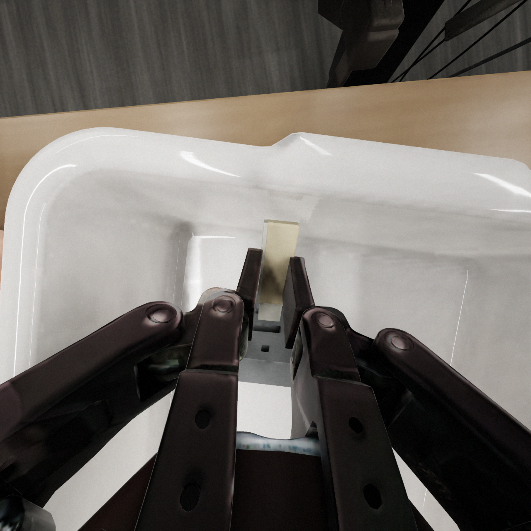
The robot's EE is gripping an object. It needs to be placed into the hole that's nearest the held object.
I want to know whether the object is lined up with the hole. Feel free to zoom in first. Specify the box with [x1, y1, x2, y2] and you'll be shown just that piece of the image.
[180, 200, 340, 360]
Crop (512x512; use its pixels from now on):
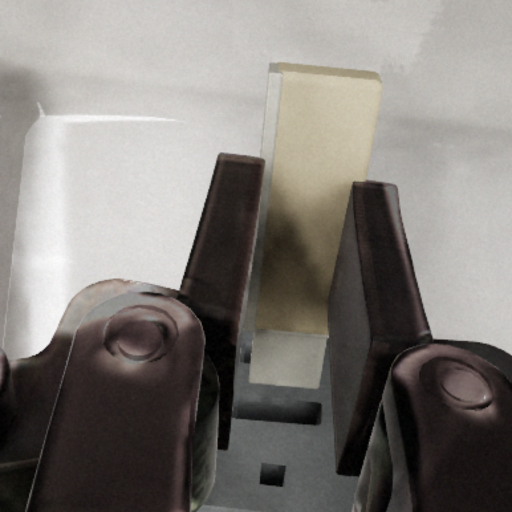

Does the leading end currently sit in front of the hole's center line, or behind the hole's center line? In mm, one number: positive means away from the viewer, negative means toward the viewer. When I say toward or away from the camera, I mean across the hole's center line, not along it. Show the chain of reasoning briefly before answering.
Leading end at [283, 380], hole at [277, 410]
Gap along the axis ≈ 12.2 mm
Pushed straight in, it lands at [276, 427]
Its miss has a component of 17.4 px toward the viewer
Scale that way ≈ 4.27 px/mm
Offset = 17.4 / 4.27 = 4.1 mm
Answer: -4.1

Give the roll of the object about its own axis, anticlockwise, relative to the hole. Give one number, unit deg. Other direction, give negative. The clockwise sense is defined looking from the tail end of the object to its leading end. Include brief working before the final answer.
Across its leading end, its midline runs from [249, 377] to [318, 383]
Matched to the hole, that would run from [249, 376] to [318, 384]
So it's rolled about 2° anticlockwise
Answer: 2

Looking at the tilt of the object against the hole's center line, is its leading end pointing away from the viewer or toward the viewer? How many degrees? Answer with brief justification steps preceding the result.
If it were straight, the object would be seen about 44° from end-on
It's seen about 47° from end-on
Its tail end leans 47 - 44 = 3° away from the viewer, so its leading end points toward the viewer
Answer: 3° toward
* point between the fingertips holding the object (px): [305, 217]
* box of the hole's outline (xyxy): [232, 393, 321, 425]
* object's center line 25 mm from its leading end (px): [300, 260]
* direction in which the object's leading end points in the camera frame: [-0.09, 0.86, 0.50]
